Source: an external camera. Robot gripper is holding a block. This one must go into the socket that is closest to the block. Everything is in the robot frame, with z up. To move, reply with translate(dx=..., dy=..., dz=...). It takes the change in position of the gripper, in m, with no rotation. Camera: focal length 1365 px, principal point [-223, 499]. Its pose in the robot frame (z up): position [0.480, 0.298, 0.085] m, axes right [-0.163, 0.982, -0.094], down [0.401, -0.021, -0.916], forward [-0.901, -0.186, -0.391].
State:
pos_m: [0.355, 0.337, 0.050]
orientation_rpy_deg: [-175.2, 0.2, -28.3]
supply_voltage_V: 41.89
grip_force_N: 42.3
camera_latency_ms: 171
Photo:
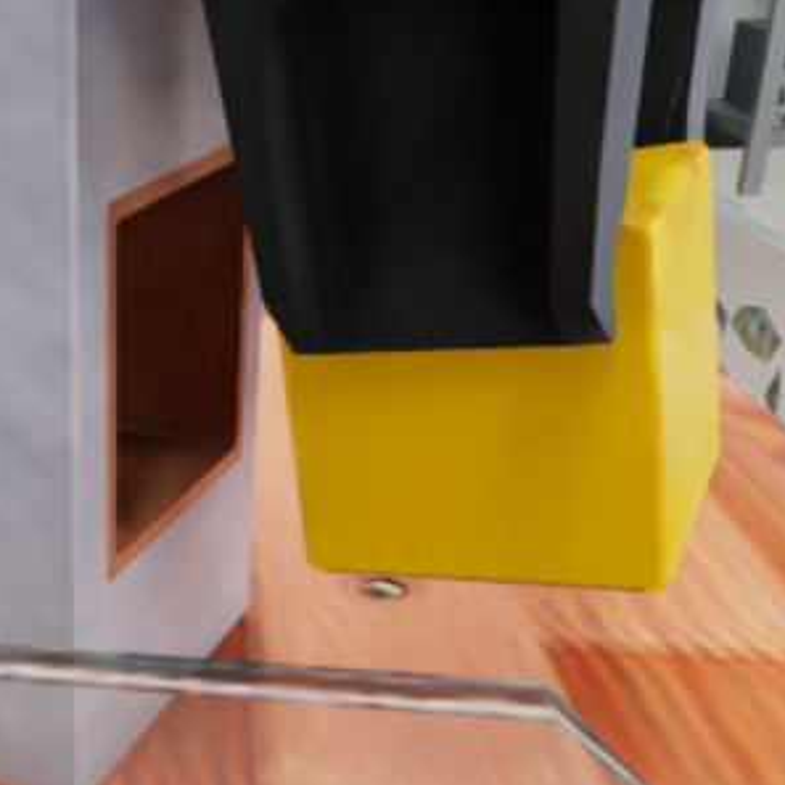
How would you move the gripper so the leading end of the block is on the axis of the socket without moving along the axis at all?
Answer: translate(dx=0.000, dy=0.000, dz=0.000)

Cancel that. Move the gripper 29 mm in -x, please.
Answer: translate(dx=-0.029, dy=0.000, dz=0.000)
